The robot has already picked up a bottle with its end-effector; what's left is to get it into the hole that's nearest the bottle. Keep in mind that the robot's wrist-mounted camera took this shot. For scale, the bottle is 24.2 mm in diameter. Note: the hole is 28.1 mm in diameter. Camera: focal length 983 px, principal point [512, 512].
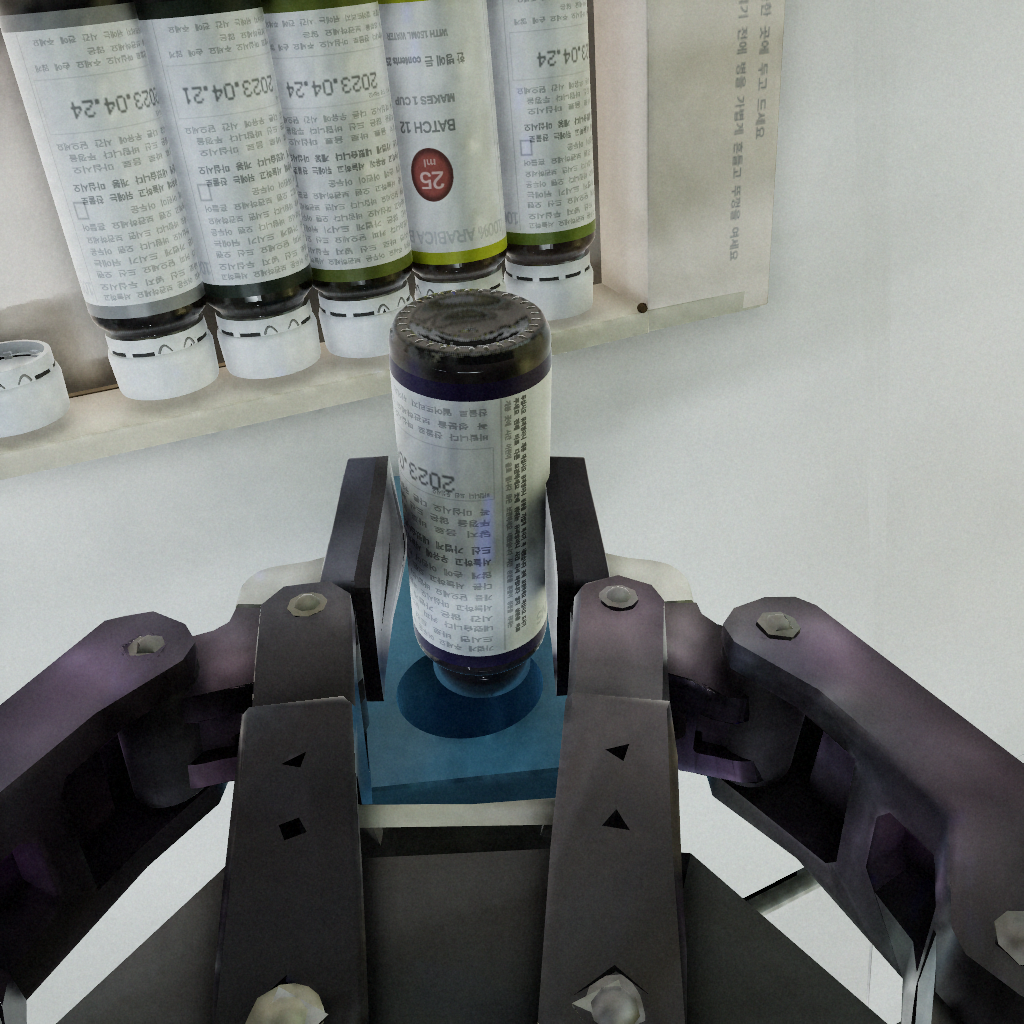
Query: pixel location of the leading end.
[481, 661]
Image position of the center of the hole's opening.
[469, 686]
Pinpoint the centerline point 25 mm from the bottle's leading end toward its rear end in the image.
[478, 558]
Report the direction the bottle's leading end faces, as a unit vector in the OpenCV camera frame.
[0.01, 0.80, 0.60]
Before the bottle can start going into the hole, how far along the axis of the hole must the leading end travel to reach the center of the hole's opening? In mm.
5.8 mm
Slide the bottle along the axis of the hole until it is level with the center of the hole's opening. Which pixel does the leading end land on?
[484, 685]
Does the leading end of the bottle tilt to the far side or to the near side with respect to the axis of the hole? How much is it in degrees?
7° to the far side
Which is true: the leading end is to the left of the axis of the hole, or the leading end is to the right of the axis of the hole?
Right
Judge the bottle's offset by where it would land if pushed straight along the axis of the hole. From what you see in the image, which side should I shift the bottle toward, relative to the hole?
The left
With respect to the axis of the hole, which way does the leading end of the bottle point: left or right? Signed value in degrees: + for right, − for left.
-3
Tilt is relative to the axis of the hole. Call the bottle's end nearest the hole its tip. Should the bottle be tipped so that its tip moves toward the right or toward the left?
Its tip should move toward the right.
